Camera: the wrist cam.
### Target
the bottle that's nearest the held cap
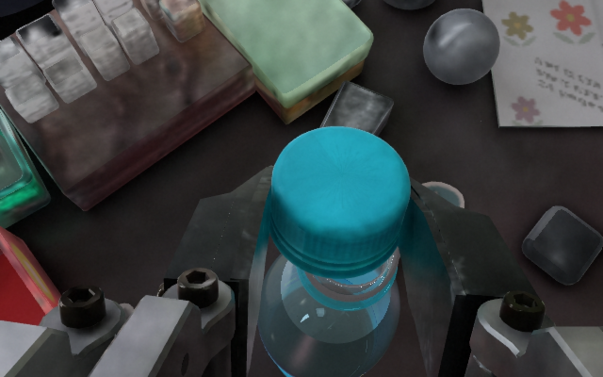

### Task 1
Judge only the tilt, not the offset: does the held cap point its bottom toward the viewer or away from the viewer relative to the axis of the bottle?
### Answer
Toward
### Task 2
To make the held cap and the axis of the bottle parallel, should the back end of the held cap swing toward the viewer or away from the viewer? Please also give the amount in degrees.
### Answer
Toward, 14 degrees
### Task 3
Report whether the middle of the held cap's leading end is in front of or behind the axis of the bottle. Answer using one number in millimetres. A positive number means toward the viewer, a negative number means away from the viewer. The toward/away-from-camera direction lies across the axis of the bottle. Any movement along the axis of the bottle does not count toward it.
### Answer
-1.3
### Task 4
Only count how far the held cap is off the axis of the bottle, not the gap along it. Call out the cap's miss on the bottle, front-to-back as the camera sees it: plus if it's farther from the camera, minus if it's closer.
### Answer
+1.3 mm
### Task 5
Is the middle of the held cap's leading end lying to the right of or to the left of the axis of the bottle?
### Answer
Left
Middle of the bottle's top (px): [351, 245]
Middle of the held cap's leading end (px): [334, 217]
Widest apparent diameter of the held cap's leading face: 135 px
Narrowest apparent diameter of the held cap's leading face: 114 px
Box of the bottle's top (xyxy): [306, 201, 398, 291]
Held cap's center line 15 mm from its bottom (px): [341, 181]
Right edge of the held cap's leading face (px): [401, 236]
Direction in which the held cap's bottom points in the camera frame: [-0.04, 0.57, 0.82]
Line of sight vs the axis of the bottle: 16 degrees
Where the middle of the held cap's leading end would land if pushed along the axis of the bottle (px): [331, 233]
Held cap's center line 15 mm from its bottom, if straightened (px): [339, 196]
